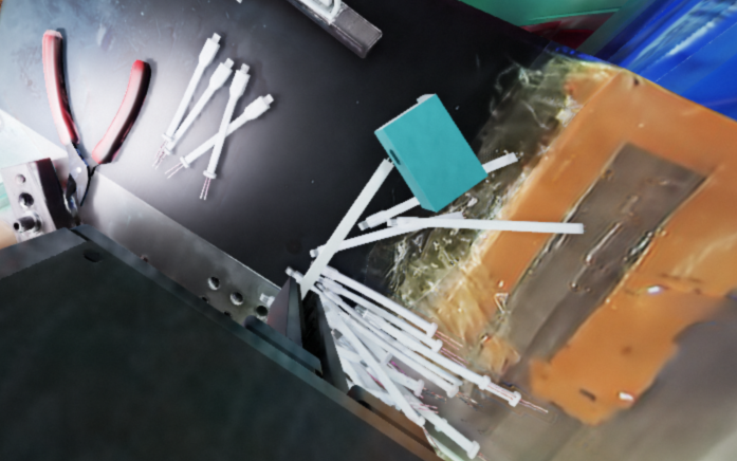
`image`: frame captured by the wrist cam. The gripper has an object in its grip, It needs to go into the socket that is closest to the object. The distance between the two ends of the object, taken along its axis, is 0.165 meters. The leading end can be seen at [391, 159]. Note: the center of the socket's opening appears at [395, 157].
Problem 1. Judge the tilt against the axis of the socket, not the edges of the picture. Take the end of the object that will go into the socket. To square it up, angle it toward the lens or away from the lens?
Away from the lens
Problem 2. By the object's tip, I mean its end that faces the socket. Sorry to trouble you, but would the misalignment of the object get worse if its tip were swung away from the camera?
No
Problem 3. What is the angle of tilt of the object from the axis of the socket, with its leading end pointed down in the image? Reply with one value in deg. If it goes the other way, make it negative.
-22
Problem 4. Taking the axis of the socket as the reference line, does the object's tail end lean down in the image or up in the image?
down
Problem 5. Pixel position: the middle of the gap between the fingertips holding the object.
[294, 301]
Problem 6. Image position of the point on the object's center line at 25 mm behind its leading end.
[367, 196]
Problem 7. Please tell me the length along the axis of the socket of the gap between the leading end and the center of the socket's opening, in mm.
4.0
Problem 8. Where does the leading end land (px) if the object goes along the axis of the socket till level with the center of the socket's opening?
[396, 155]
